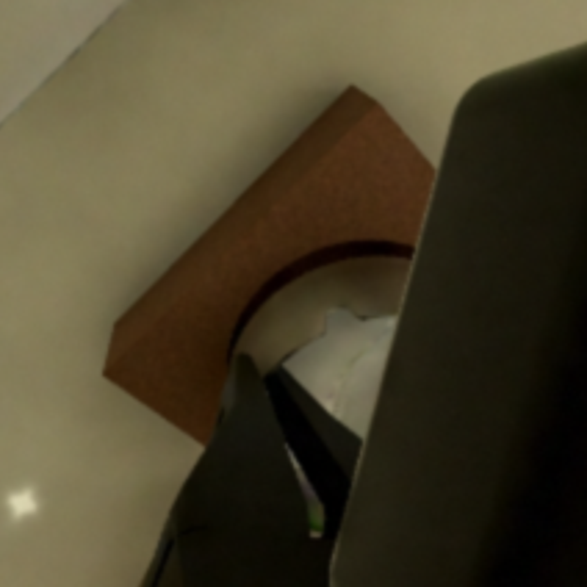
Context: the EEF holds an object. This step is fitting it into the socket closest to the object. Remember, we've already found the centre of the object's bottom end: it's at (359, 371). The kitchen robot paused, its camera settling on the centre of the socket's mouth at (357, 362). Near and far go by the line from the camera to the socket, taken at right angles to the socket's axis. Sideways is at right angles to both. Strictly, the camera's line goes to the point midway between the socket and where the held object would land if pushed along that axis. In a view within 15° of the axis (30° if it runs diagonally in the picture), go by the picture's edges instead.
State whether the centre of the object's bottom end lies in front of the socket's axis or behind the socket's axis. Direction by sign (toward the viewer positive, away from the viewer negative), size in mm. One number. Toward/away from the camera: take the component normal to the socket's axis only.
0.4
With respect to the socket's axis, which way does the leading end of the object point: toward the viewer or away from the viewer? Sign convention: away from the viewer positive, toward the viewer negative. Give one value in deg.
-5
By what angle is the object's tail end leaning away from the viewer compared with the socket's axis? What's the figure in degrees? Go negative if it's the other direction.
5
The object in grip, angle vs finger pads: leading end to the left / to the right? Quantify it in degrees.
0°
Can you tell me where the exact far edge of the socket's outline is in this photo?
(395, 453)
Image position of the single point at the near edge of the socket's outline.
(310, 252)
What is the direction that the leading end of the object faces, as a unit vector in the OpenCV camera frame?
[-0.14, -0.55, 0.83]
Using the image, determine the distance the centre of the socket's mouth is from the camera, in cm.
20.8 cm
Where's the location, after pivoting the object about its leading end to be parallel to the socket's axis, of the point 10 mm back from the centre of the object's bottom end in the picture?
(366, 388)
